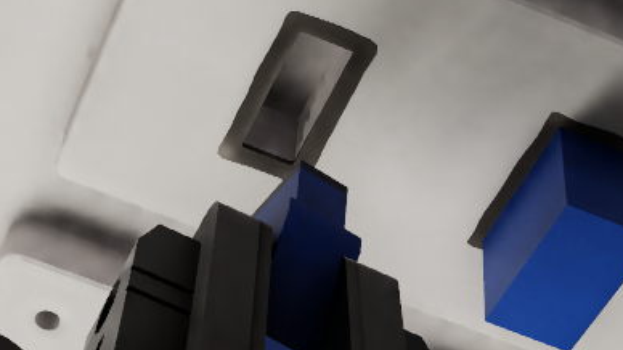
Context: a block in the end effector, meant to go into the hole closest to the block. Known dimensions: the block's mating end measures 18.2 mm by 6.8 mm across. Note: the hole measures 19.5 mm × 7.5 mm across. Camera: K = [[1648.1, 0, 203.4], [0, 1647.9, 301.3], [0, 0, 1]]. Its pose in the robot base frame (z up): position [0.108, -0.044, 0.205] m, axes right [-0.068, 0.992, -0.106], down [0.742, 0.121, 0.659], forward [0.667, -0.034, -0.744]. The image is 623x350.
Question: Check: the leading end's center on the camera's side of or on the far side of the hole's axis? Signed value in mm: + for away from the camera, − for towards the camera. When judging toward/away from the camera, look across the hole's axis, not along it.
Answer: 5.0

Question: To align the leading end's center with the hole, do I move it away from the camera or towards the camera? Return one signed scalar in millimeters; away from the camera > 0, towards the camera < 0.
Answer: -5.0

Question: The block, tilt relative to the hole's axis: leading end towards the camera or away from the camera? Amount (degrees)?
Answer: 0 degrees

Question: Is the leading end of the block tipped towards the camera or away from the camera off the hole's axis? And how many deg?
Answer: 0 degrees

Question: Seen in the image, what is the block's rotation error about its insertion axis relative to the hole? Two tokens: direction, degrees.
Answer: clockwise 11

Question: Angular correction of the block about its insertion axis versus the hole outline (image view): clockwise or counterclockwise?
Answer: counterclockwise

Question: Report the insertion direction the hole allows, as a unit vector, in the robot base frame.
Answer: [0.00, 0.00, -1.00]

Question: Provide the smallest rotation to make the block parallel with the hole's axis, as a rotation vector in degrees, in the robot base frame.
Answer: [-1, 0, 0]

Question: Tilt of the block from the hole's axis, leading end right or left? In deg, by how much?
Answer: Right, 1 degree

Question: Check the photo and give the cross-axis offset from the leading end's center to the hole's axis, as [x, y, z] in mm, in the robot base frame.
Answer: [-5.0, 0.1, 0.0]

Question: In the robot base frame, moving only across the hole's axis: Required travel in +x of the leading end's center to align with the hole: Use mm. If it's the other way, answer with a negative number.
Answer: -5.0
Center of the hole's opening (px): [296, 100]
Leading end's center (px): [281, 221]
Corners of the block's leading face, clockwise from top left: [301, 159], [348, 187], [262, 279], [216, 253]
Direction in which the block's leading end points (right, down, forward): [0.12, -0.66, 0.74]
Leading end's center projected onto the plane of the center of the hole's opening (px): [291, 132]
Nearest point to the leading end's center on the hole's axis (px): [286, 189]
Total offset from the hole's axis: 5.0 mm
